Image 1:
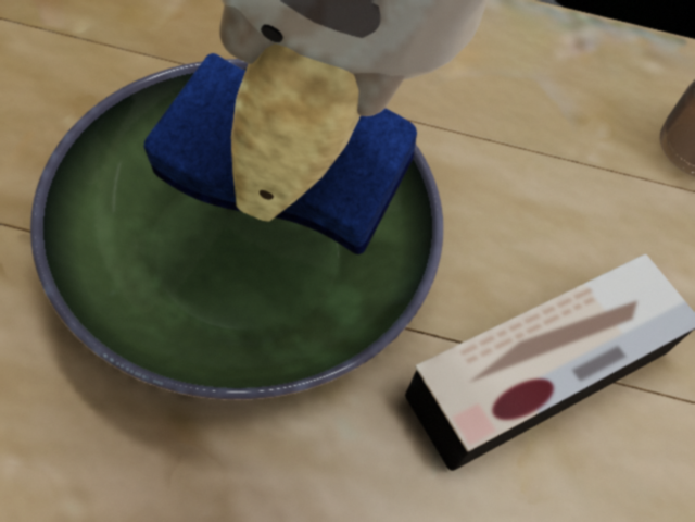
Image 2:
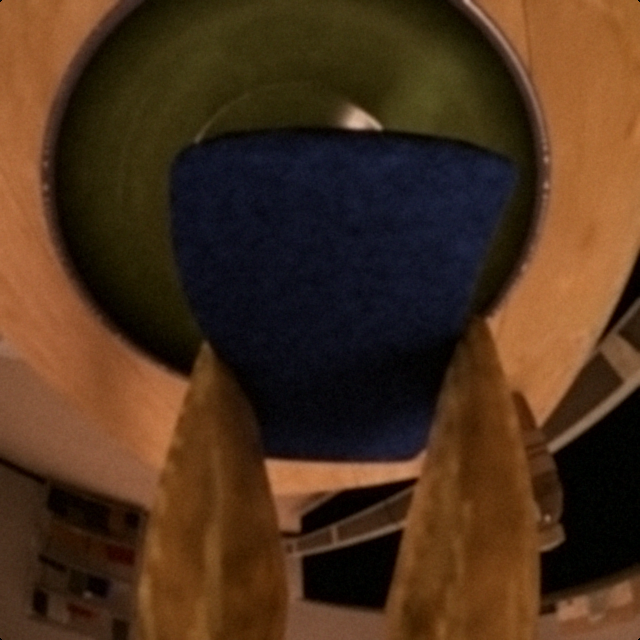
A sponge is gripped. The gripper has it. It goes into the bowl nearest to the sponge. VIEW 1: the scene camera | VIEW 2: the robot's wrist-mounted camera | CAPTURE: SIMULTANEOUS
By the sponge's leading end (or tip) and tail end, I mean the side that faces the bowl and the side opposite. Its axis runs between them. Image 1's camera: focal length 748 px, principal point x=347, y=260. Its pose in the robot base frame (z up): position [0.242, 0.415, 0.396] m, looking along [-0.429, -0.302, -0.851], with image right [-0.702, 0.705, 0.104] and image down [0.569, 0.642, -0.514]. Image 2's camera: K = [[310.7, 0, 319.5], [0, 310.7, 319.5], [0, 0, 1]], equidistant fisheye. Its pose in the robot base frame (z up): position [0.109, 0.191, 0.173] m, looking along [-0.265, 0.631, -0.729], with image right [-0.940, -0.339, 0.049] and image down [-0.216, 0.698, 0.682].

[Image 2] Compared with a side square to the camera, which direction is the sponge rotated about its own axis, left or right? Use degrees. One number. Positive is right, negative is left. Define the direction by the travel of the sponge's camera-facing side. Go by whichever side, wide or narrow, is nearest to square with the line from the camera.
-1
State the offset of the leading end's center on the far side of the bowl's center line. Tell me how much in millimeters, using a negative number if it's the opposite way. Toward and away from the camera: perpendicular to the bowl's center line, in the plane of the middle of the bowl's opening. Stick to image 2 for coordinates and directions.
15.0
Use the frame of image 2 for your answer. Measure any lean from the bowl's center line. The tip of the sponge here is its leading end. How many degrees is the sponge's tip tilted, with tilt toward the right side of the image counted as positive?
5°
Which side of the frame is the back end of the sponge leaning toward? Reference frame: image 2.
Left
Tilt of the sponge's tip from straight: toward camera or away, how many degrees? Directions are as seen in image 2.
Away, 4°
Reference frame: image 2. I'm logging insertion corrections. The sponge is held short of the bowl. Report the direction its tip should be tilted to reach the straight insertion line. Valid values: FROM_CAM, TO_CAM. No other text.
TO_CAM
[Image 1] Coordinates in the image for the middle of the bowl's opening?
x=243, y=203
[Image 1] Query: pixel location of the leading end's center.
x=284, y=162
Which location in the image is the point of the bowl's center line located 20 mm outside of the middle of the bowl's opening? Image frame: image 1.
x=243, y=180
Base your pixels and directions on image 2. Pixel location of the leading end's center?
x=341, y=321
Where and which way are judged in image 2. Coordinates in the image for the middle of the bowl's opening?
x=291, y=241
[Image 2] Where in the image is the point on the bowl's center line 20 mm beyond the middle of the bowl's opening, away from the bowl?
x=289, y=274
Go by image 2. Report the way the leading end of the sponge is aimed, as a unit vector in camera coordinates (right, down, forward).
[0.04, -0.63, 0.77]
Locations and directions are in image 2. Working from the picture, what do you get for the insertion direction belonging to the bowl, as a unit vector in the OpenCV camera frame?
[-0.05, -0.68, 0.73]
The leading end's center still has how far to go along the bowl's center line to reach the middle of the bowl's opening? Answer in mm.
25.8 mm
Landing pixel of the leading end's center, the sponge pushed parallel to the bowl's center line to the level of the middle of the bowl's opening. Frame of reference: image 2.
x=334, y=274
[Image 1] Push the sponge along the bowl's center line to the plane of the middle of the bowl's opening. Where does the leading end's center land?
x=282, y=193
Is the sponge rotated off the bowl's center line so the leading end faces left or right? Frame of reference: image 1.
Right
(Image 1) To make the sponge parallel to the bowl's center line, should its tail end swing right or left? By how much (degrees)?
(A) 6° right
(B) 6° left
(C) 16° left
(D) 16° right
A
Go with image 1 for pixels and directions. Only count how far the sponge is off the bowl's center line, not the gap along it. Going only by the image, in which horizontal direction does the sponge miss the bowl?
Rightward
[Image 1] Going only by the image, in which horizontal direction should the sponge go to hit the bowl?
Leftward
